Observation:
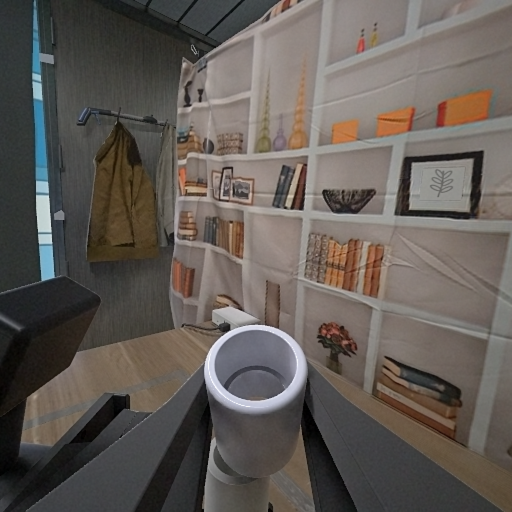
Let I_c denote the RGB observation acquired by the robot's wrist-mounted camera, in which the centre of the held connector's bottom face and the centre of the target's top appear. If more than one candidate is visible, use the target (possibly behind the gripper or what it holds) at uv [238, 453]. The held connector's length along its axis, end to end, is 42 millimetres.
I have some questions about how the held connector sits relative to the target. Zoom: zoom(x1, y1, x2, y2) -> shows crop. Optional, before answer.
zoom(80, 232, 360, 512)
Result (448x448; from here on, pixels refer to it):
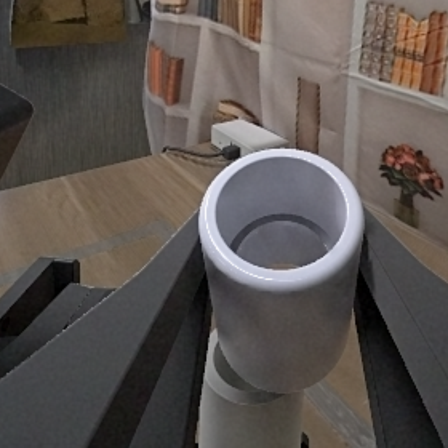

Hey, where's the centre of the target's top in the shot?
(253, 353)

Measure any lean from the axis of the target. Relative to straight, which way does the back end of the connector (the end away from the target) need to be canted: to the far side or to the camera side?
Far side

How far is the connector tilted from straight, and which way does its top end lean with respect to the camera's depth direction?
23 degrees, top end toward the camera

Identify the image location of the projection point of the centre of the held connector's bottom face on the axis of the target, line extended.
(254, 323)

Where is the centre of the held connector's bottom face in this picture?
(283, 314)

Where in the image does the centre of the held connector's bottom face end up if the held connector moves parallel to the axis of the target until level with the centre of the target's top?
(281, 344)

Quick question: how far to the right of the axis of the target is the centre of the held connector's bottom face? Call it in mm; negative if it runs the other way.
+6.9

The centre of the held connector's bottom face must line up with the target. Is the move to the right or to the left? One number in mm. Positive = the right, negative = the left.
-6.9

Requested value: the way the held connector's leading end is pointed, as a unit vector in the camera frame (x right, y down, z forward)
[0.01, 0.85, 0.53]

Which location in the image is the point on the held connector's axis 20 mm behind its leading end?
(282, 269)

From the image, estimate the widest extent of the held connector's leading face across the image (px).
142

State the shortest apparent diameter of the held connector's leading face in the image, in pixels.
132

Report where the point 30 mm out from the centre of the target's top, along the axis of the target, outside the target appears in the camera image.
(257, 242)

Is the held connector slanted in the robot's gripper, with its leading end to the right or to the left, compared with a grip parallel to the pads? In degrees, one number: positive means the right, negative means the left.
0

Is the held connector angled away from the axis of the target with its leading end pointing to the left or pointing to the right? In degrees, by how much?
3° right

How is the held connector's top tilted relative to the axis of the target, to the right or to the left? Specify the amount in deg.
3° left

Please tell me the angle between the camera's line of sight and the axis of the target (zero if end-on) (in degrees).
46

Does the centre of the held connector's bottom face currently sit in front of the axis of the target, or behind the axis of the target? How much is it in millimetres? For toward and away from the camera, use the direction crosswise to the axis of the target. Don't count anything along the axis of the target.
3.0 mm behind

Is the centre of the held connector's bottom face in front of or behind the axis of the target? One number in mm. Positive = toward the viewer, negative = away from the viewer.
-3.0

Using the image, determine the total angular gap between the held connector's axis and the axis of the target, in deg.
23
